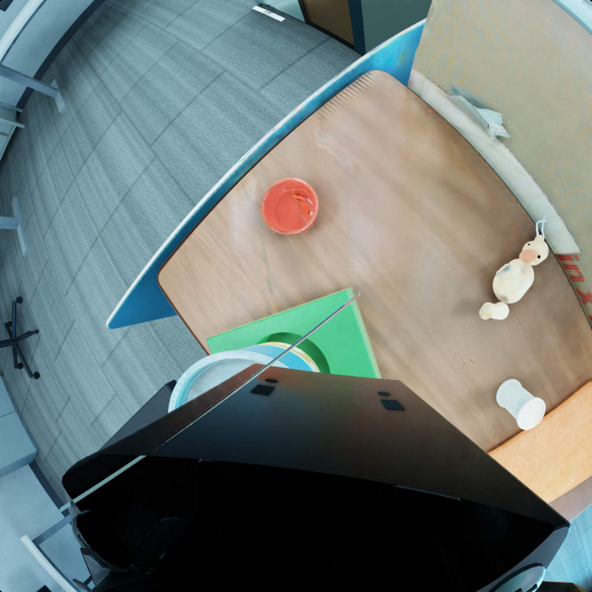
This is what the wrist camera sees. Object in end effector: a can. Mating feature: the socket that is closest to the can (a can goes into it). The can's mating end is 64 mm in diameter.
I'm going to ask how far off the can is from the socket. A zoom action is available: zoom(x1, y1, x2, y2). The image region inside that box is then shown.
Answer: zoom(170, 310, 340, 480)
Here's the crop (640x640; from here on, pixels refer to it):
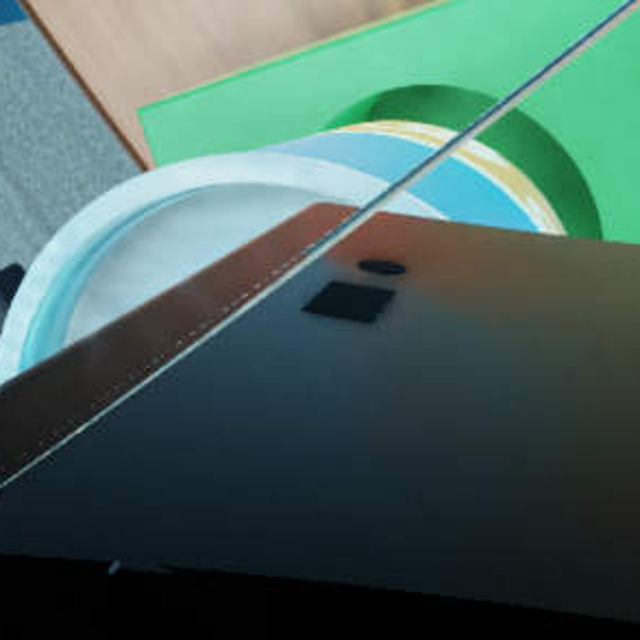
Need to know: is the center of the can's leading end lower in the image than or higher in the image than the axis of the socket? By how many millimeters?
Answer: Lower, 1.0 mm
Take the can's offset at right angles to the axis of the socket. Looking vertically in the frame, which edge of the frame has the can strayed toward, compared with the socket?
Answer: The bottom edge
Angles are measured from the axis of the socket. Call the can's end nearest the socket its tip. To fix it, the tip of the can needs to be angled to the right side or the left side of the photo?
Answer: It needs to be angled to the right side.
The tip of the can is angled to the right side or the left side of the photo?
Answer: It is angled to the left side.
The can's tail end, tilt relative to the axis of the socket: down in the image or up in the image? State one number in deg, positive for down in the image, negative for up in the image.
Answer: -10
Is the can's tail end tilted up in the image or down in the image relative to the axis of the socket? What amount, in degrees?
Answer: Up, 10 degrees
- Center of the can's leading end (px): [395, 303]
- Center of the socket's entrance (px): [438, 245]
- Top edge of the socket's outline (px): [437, 84]
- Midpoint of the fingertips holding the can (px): [551, 470]
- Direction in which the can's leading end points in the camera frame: [0.10, 0.10, 0.99]
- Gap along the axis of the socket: 27.9 mm
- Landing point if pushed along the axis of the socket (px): [439, 250]
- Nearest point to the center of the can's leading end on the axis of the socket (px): [395, 298]
